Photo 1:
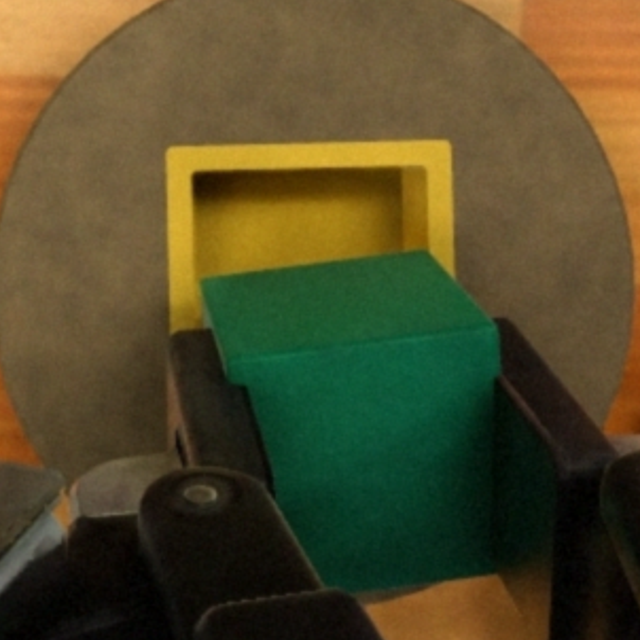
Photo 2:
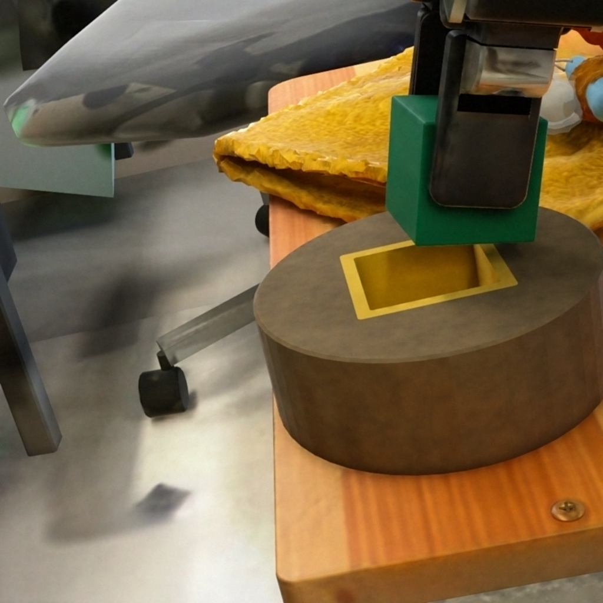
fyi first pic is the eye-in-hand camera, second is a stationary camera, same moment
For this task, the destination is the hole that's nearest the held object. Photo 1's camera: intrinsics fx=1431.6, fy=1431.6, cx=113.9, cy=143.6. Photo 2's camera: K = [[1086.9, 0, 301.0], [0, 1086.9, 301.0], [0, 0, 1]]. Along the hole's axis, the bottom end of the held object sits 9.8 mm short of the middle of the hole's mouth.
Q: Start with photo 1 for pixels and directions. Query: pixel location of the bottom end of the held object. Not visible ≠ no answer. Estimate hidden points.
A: x=323, y=370

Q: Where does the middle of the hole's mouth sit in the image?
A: x=312, y=285

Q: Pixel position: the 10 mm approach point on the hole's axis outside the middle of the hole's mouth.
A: x=322, y=292

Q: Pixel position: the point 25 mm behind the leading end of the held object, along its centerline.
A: x=365, y=453

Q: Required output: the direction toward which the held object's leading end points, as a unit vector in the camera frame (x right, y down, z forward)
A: [-0.04, -0.21, 0.98]

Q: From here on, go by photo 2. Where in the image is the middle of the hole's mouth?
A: x=423, y=269

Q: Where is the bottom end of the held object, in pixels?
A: x=457, y=225

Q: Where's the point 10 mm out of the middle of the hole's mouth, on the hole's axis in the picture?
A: x=417, y=233

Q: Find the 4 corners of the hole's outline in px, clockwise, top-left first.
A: x=353, y=258, x=471, y=231, x=501, y=281, x=370, y=310

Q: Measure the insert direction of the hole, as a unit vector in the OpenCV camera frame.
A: [0.20, 0.88, 0.44]

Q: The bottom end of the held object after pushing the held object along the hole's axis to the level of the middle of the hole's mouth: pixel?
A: x=462, y=260

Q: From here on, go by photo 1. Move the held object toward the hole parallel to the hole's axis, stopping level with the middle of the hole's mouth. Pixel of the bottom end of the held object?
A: x=313, y=360

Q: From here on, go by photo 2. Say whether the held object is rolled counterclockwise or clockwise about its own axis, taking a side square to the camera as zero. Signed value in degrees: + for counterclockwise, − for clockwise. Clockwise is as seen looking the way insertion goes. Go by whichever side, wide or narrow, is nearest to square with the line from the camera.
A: 19

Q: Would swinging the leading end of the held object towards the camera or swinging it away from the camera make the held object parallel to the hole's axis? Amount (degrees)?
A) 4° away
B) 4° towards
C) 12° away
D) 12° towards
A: A

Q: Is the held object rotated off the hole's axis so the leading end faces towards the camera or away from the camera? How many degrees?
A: Towards, 4°

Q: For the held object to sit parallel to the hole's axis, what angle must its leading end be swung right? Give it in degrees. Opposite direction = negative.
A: 13

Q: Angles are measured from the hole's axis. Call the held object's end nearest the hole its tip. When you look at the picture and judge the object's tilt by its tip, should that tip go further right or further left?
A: The tip should go further right.

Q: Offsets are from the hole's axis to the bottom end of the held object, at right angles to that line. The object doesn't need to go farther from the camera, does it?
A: No, it doesn't.

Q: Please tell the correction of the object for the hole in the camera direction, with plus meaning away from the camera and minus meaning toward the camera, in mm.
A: -1.2 mm

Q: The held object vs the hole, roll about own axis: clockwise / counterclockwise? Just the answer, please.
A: Counterclockwise

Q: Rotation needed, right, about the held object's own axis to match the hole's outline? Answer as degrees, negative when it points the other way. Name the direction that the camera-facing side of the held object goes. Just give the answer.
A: -6
